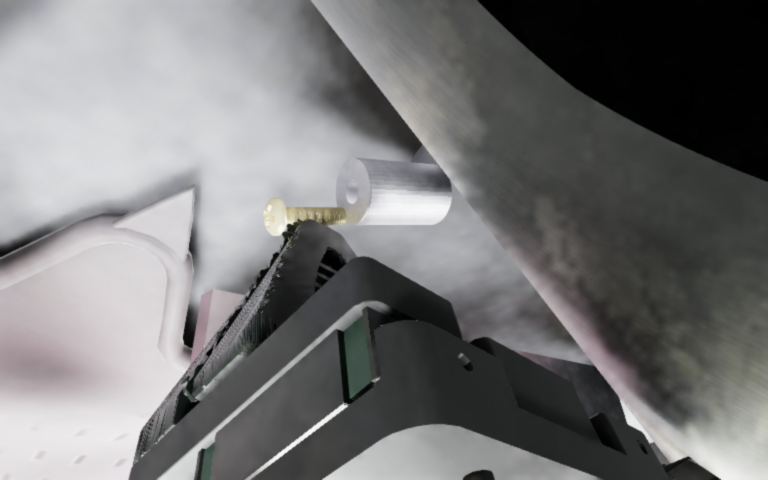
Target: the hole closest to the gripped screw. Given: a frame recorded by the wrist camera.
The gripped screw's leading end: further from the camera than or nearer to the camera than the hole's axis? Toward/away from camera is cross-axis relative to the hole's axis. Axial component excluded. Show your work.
Leading end at [341, 215], hole at [351, 191]
Gap along the axis ≈ 0.4 mm
Pushed straight in, it lands at [342, 215]
Its miss has a component of 9.3 px further from the camera
Scale that way ≈ 1.51 px/mm
Offset = 9.3 / 1.51 = 6.2 mm
Answer: further
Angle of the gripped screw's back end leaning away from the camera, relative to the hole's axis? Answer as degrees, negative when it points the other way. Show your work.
Leading end at [341, 215]
20 mm back along its center line: [290, 216]
If it were straight, that would be at [286, 215]
The difference has a component of 2.9 px nearer to the camera
At about 1.3 px/mm, that's 2.9 / 1.3 = 2.2 mm
Its back end leans asin(2.2 / 20) = 6° that way, so its leading end points further from the camera
Answer: -6
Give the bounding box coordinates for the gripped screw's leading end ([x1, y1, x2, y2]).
[336, 207, 346, 224]
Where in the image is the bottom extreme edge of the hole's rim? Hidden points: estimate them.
[351, 203]
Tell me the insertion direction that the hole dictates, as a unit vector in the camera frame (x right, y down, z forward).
[0.82, -0.02, 0.57]
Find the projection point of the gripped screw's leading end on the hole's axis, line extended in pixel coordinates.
[350, 191]
